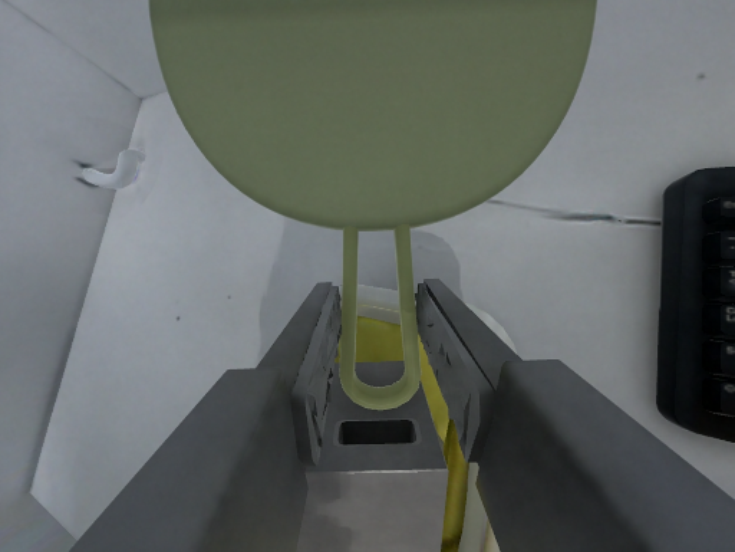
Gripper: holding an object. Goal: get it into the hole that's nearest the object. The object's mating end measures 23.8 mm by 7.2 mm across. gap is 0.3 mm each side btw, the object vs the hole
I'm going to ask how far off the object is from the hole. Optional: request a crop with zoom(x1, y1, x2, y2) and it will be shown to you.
zoom(200, 80, 640, 520)
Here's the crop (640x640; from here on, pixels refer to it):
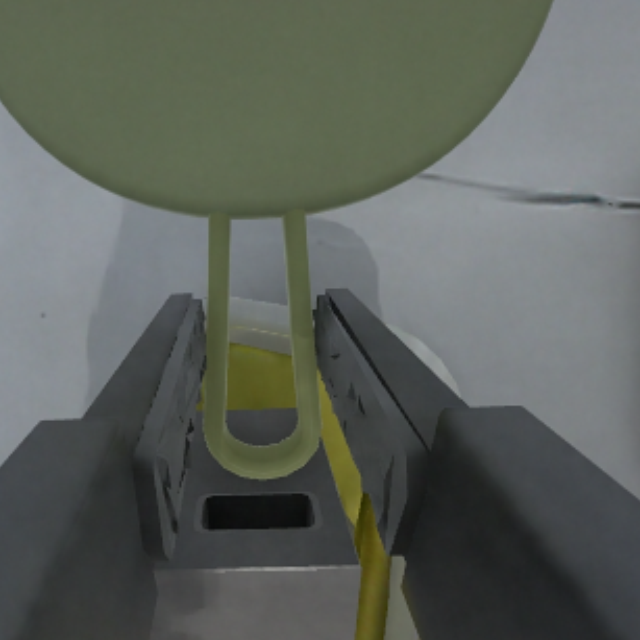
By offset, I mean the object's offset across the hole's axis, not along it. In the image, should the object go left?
Yes
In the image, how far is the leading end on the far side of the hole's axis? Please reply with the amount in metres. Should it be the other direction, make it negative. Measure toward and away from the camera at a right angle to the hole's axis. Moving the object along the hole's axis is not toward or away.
-0.0006
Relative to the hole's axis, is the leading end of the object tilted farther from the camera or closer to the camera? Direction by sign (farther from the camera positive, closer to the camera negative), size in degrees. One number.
-14
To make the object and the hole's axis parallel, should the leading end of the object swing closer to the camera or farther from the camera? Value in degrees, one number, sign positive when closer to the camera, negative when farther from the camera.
-14
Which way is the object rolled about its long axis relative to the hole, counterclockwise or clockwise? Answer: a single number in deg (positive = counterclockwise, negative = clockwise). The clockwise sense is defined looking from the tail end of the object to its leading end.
0
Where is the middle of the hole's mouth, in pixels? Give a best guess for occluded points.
(257, 511)
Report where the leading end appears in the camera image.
(263, 472)
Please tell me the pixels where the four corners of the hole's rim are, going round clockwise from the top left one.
(204, 496), (309, 493), (316, 527), (199, 530)
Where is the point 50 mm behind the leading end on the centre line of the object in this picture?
(256, 228)
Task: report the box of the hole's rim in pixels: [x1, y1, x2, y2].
[199, 493, 316, 530]
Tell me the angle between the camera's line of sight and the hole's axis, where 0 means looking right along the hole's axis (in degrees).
38 degrees
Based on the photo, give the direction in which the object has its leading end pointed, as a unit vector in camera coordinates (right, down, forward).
[0.03, 1.00, 0.06]
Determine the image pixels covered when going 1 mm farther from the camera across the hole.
4.4
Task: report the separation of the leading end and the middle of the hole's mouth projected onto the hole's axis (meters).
0.0116 m
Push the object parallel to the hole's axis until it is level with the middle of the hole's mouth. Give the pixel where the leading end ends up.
(264, 513)
